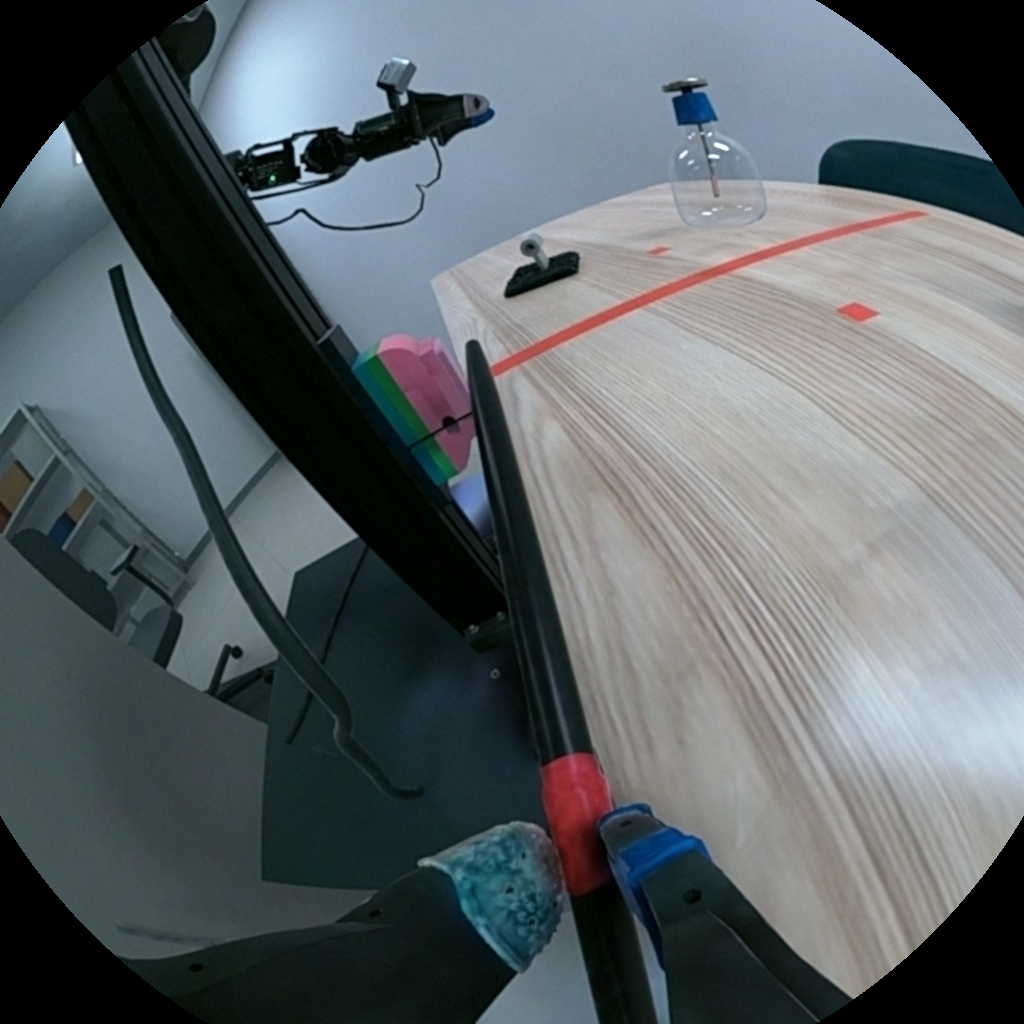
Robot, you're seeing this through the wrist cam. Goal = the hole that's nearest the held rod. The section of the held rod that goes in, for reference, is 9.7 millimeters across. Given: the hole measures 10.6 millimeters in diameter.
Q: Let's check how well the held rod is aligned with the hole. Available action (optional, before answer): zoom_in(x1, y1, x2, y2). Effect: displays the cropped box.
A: zoom_in(410, 190, 610, 390)
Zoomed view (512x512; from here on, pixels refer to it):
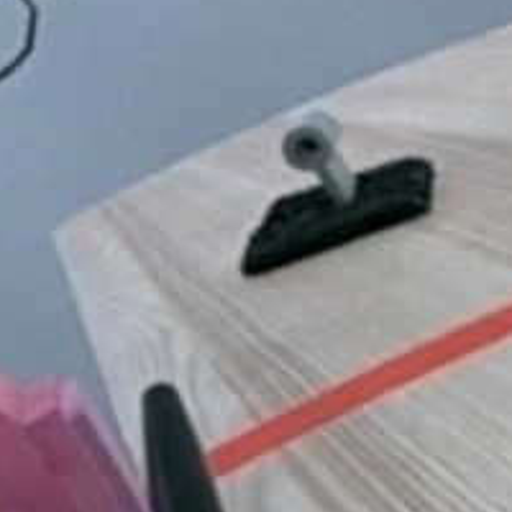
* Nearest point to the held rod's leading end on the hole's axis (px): (139,422)
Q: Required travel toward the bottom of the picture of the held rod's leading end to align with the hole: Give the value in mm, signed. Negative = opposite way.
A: 6
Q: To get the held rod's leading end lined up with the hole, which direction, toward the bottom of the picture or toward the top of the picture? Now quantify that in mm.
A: 6 mm down
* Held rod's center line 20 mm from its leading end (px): (171,445)
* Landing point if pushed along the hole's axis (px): (317,134)
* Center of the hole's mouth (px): (306,149)
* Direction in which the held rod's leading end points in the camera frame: [-0.17, -0.76, 0.63]
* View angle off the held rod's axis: 27°
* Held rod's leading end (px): (159,393)
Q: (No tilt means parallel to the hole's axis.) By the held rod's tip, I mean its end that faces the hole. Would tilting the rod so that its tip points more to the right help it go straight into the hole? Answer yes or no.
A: yes
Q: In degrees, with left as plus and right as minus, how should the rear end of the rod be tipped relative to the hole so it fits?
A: +20°
